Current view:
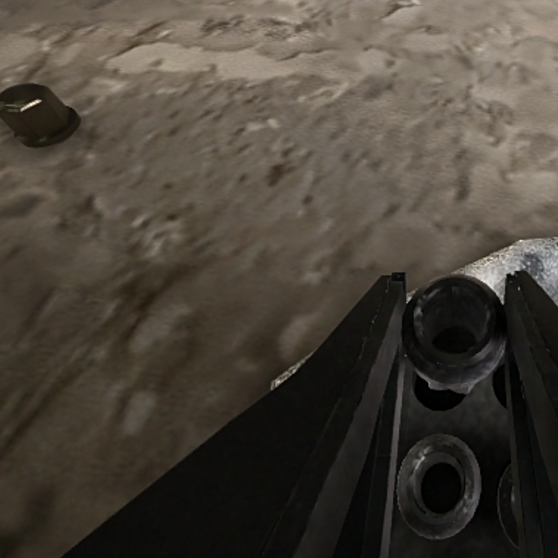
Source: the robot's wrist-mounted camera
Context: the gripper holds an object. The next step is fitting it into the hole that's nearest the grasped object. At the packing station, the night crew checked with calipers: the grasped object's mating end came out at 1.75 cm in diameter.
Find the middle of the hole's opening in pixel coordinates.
(441, 377)

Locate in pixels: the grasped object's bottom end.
(454, 357)

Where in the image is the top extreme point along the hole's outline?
(442, 346)

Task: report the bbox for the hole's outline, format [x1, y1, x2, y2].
[411, 346, 470, 411]

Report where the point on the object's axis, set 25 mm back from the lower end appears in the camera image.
(454, 322)

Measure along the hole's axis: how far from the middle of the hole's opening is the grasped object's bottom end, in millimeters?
Unclear from nearly end-on: roughly 27 to 44 mm. A look from the side would help.

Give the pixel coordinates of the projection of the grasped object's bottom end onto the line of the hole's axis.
(438, 338)

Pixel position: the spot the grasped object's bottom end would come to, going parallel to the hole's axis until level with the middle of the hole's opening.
(453, 392)

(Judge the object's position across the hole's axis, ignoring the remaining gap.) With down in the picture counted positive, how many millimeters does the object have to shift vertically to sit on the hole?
-4.2 mm

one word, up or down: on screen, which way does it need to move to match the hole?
up

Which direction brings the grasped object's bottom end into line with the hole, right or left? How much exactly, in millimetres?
left, 3.9 mm

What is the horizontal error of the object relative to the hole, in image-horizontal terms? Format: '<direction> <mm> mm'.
right 3.9 mm

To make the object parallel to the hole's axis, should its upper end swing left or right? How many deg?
0.0°

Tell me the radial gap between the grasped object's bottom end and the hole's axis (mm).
5.8 mm
